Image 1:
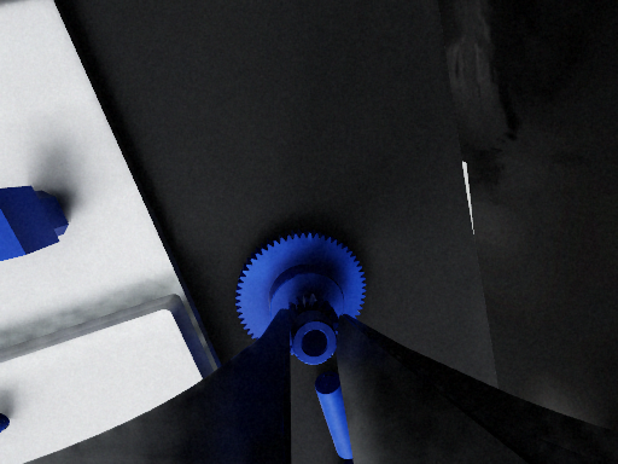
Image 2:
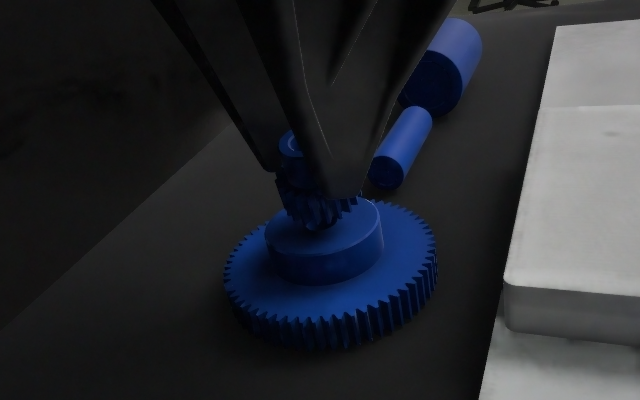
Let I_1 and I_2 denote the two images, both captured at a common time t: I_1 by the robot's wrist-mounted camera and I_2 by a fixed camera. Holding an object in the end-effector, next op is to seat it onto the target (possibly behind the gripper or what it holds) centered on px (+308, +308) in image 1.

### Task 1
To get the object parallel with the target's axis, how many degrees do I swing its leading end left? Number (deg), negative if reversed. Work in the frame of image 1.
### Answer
1.5

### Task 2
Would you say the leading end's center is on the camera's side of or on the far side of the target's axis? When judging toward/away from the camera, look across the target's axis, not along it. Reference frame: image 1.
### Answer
Far side

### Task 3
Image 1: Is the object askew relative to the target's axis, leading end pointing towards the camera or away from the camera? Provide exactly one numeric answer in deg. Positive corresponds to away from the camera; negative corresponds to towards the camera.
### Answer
12.6
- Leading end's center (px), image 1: [308, 320]
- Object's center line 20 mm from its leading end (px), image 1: [314, 342]
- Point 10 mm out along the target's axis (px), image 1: [313, 320]
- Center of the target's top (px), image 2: [321, 221]
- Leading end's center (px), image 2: [322, 197]
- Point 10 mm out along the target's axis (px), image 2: [314, 191]
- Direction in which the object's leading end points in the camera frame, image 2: [0.22, 0.74, 0.64]
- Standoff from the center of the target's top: 7 mm
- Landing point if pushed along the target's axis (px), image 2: [327, 220]
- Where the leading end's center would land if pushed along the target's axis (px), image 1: [305, 311]
